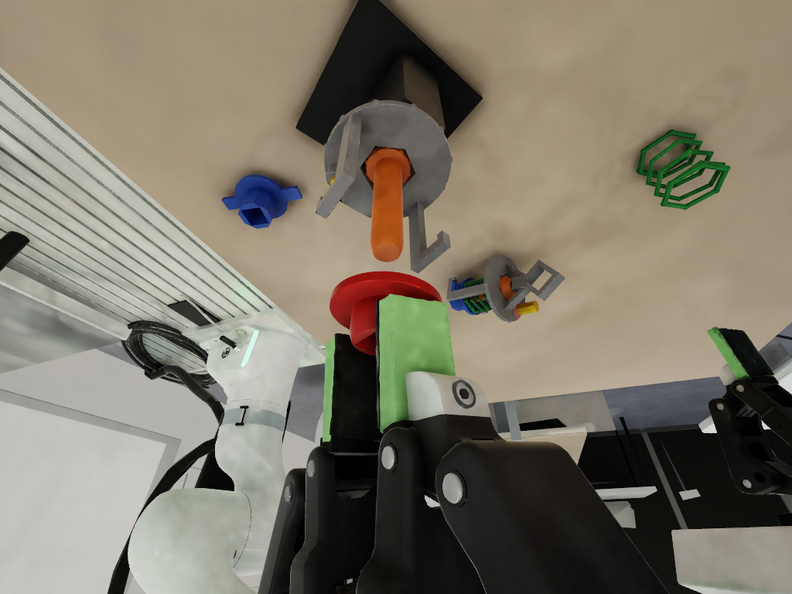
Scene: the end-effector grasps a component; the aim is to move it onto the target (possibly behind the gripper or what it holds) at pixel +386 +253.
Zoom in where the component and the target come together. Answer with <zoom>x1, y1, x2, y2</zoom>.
<zoom>250, 190, 450, 390</zoom>
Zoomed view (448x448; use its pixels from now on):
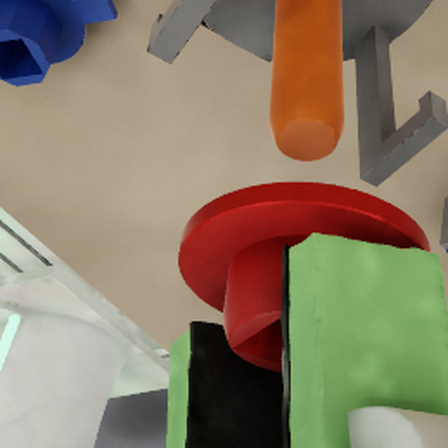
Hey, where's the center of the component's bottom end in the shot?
(306, 255)
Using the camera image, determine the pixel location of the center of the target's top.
(306, 141)
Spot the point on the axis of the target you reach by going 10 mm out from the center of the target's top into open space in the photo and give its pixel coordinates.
(305, 183)
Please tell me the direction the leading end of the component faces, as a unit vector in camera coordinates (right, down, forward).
[0.04, -0.83, 0.55]
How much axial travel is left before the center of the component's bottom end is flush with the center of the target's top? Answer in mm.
25 mm
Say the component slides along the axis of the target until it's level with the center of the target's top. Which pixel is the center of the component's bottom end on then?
(307, 142)
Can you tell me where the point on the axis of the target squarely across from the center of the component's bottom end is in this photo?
(304, 254)
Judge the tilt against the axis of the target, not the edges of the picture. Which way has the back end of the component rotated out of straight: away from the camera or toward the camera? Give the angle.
Away from the camera, 3°
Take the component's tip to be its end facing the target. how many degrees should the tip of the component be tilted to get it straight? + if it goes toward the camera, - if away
-3°
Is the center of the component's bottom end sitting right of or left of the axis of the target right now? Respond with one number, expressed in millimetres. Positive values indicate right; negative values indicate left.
0
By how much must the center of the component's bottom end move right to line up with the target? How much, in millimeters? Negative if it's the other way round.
0
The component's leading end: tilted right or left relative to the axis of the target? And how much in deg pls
right, 2°
